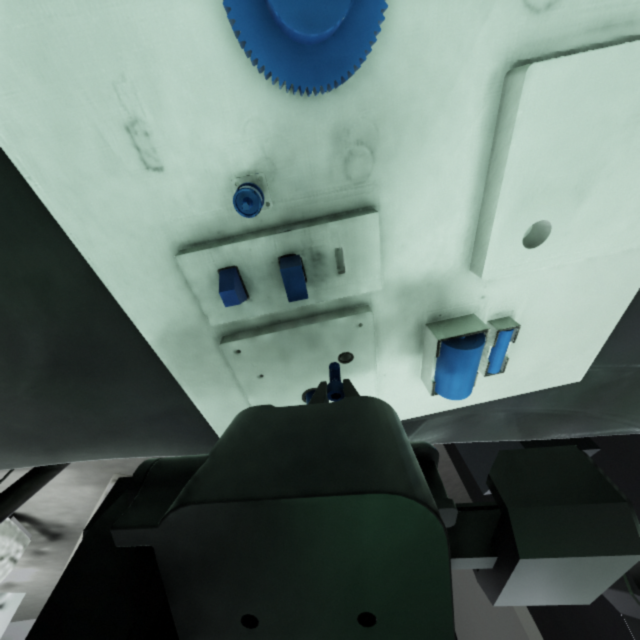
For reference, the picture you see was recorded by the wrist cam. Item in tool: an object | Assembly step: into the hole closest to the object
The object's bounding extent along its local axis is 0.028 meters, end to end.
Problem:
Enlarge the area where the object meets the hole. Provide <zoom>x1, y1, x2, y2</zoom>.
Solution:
<zoom>270, 330, 370, 430</zoom>
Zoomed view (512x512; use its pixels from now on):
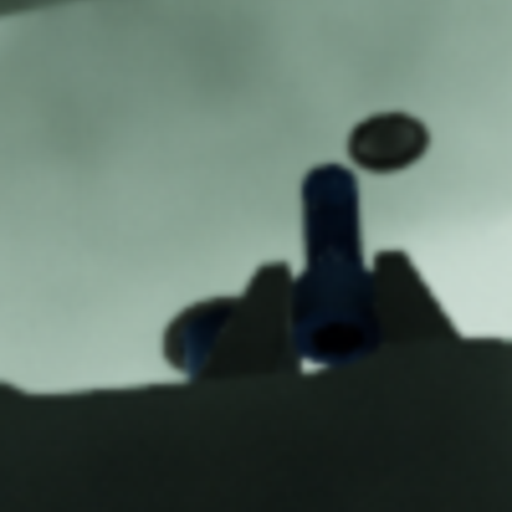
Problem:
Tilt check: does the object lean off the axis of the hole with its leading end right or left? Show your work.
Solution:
Leading end at (329, 181)
20 mm back along its center line: (335, 290)
If it were straight, that would be at (355, 288)
The difference has a component of 19.4 px left
At about 7.54 px/mm, that's 19.4 / 7.54 = 2.6 mm
Its back end leans asin(2.6 / 20) = 7° that way, so its leading end points right
=> Right
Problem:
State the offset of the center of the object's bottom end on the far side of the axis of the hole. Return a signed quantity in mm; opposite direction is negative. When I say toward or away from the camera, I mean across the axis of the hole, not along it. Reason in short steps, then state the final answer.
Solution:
Leading end at (329, 181), hole at (388, 142)
Gap along the axis ≈ 10.4 mm
Pushed straight in, it lands at (317, 132)
Its miss has a component of 28.4 px to the near side
Scale that way ≈ 4.73 px/mm
Offset = 28.4 / 4.73 = 6.0 mm
=> -6.0
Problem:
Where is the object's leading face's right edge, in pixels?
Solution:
(356, 176)
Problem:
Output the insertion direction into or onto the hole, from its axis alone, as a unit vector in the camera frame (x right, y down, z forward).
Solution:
[-0.13, -0.57, 0.81]
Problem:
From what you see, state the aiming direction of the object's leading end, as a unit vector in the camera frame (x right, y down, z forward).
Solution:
[0.00, -0.58, 0.81]
